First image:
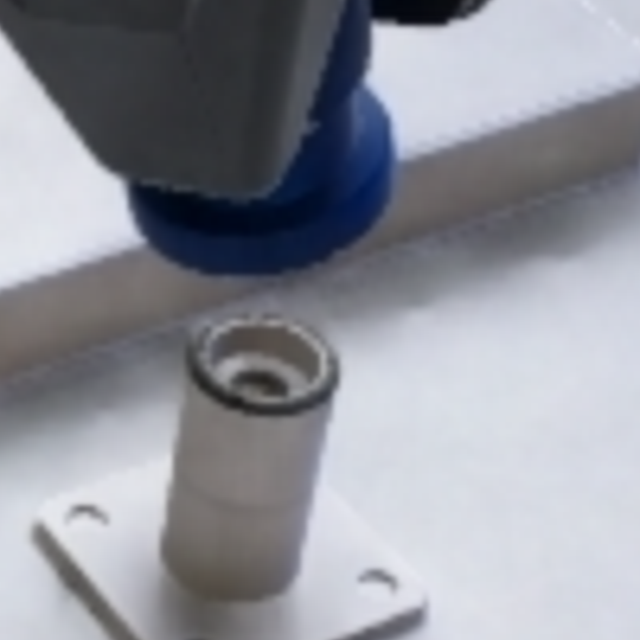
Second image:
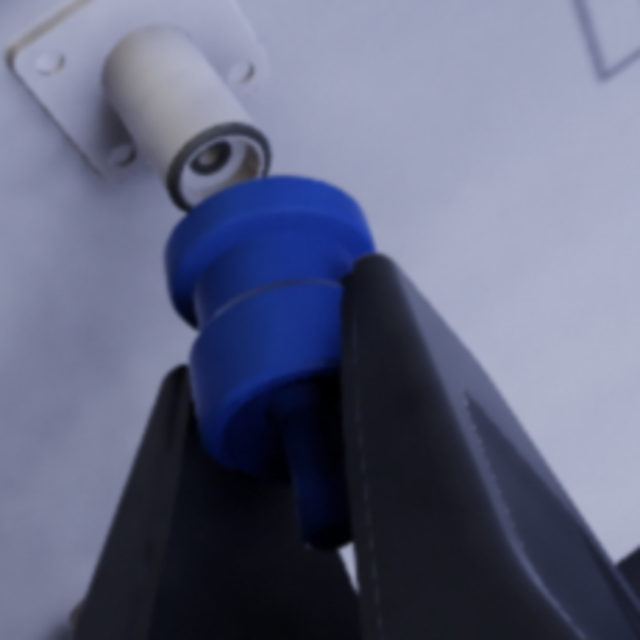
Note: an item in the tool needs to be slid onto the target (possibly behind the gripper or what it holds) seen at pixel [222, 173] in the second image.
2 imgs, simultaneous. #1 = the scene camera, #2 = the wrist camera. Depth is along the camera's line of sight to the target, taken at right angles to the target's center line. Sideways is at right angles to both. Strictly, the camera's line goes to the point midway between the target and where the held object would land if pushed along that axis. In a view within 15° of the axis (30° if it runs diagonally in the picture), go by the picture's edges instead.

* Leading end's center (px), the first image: (261, 187)
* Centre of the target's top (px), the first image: (264, 357)
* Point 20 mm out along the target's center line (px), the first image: (318, 45)
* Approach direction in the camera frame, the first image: [-0.03, 0.71, 0.70]
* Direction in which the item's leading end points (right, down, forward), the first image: [0.22, 0.61, 0.76]
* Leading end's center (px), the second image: (265, 244)
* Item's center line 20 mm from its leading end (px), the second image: (327, 509)
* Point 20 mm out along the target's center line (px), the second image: (349, 357)
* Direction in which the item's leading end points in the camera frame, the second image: [-0.17, -0.68, 0.71]
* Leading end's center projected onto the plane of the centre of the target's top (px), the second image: (206, 158)
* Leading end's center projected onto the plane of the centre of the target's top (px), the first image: (237, 336)

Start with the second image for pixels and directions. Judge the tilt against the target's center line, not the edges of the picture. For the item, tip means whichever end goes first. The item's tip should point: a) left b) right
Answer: a

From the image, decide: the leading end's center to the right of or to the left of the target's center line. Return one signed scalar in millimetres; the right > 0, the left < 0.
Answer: -0.3

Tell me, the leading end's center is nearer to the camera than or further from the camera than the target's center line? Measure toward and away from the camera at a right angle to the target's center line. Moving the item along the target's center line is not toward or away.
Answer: Nearer

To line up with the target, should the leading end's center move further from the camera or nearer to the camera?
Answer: Further
